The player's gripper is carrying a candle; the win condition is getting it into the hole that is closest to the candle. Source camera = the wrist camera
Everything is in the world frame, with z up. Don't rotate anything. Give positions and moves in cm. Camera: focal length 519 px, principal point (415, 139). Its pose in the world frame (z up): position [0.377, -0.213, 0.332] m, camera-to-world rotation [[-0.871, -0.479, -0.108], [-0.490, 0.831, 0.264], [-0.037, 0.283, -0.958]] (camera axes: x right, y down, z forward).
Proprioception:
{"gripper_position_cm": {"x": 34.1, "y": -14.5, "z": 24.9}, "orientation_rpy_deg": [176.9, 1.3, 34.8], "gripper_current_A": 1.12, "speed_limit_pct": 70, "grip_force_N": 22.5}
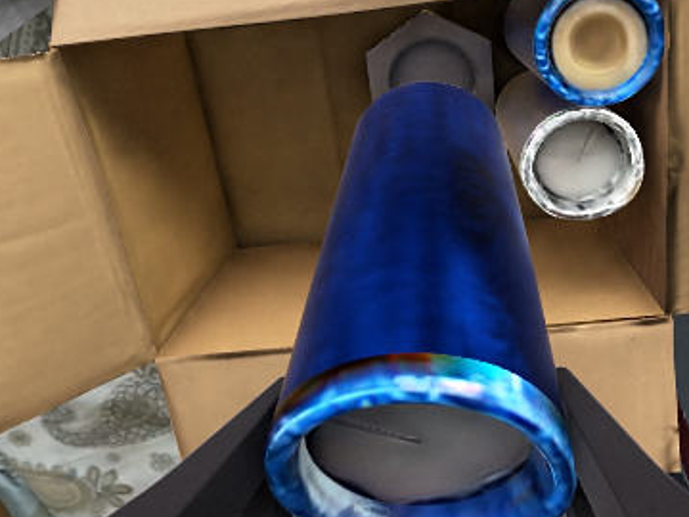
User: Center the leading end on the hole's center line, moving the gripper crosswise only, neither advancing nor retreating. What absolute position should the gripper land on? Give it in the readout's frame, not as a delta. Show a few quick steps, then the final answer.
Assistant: Now at {"x": 34.1, "y": -14.5, "z": 24.9}
Move by {"x": -0.1, "y": 0.1, "z": 0.0}
x: 34.1 - 0.1 = 34.0
y: -14.5 + 0.1 = -14.4
z: 24.9 + 0.0 = 24.9
So: {"x": 34.0, "y": -14.4, "z": 24.9}

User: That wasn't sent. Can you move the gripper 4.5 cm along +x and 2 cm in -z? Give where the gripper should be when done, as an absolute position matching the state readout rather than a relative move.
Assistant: {"x": 38.6, "y": -14.5, "z": 22.9}
